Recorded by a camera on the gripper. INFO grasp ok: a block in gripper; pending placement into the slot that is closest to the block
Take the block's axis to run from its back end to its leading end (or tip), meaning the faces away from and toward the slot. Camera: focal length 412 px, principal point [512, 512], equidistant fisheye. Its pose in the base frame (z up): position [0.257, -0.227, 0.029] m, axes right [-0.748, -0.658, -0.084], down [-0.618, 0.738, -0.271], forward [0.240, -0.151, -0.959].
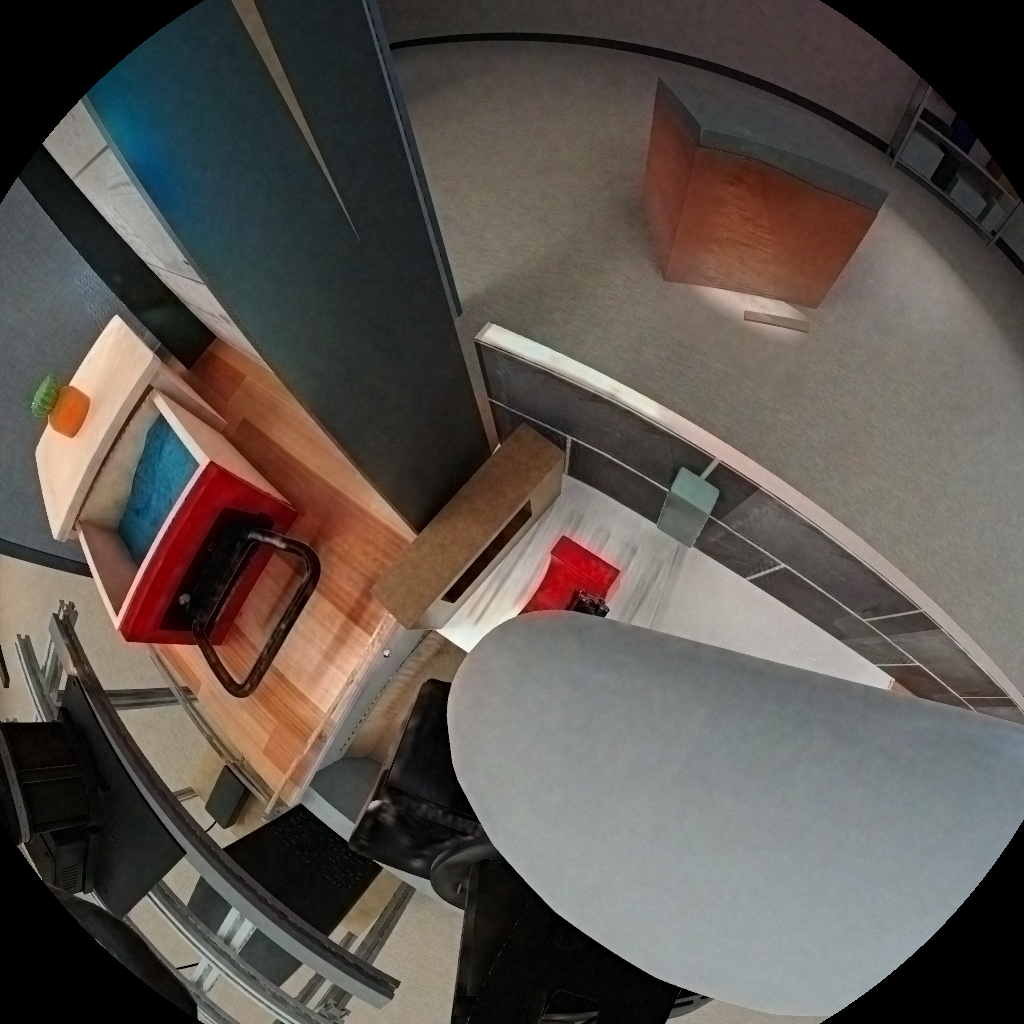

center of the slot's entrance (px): [489, 554]
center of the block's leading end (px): [528, 596]
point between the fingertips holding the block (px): [519, 658]
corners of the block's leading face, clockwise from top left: [562, 533], [570, 552], [496, 651], [478, 647]
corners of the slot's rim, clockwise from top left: [530, 498], [532, 515], [453, 603], [439, 599]
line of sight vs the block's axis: 74°
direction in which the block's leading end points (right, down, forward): [-0.76, -0.49, 0.42]
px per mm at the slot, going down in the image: 2.1
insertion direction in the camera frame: [-0.75, -0.62, 0.24]
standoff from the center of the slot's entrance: 28.0 mm
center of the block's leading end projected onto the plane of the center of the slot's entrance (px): [483, 557]
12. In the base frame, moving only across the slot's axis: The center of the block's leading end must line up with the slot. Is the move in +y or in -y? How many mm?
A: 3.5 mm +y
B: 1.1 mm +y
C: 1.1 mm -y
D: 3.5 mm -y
D
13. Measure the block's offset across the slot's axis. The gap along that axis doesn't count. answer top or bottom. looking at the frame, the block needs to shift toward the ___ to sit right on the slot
top
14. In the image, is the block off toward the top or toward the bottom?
Bottom
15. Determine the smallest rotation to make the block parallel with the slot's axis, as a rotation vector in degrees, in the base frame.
[0, -12, -4]
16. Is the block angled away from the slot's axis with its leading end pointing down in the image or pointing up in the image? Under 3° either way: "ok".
down
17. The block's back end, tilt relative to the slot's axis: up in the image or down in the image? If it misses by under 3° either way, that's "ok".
up
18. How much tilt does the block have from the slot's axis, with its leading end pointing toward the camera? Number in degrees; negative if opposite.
-12
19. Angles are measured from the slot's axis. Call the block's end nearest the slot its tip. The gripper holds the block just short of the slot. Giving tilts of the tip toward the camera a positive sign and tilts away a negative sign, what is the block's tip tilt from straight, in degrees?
-12°
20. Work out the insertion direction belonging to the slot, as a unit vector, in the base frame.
[1.00, 0.00, 0.00]
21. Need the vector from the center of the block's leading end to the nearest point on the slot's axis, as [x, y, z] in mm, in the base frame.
[0.0, -3.5, -5.9]
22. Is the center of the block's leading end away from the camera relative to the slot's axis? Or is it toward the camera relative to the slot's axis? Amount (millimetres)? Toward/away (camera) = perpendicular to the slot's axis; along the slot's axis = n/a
Can't tell exactly from this view: somewhere between 12.0 mm toward and 2.0 mm toward. A closer look or another angle would help.
